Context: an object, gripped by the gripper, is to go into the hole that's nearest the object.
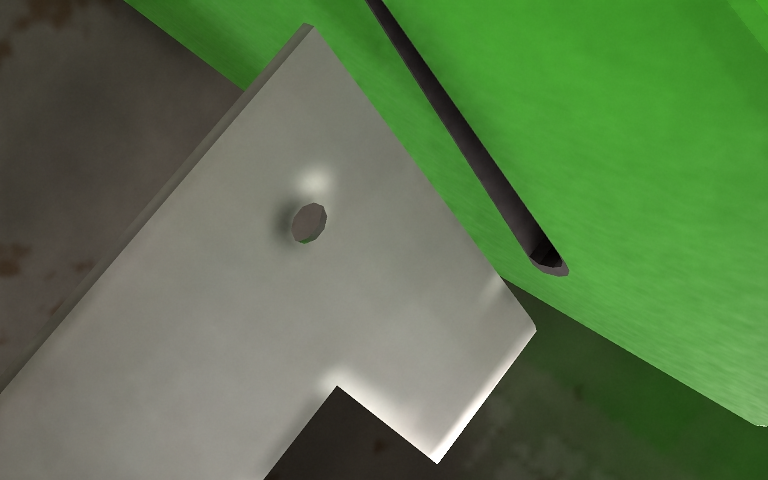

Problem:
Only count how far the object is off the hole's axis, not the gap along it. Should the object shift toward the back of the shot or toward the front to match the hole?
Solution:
Toward the back
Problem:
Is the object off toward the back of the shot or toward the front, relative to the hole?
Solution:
Toward the front
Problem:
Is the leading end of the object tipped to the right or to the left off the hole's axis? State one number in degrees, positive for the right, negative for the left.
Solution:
+1
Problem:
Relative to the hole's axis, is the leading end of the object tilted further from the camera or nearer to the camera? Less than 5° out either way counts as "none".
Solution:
none
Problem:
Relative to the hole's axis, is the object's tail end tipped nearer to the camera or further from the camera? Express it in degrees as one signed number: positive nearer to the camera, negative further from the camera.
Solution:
+1
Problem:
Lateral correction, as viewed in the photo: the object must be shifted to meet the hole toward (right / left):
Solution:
Left
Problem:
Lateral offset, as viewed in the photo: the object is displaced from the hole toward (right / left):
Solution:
Right
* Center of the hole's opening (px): (484, 157)
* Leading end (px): (457, 224)
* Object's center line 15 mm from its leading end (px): (352, 359)
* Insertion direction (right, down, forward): [0.61, -0.78, 0.14]
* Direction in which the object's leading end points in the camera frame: [0.62, -0.77, 0.16]
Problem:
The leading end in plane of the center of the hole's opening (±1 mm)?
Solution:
No
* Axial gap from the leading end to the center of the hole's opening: 10 mm
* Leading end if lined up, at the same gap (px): (427, 231)
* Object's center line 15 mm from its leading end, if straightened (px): (353, 360)
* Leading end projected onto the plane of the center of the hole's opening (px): (521, 140)
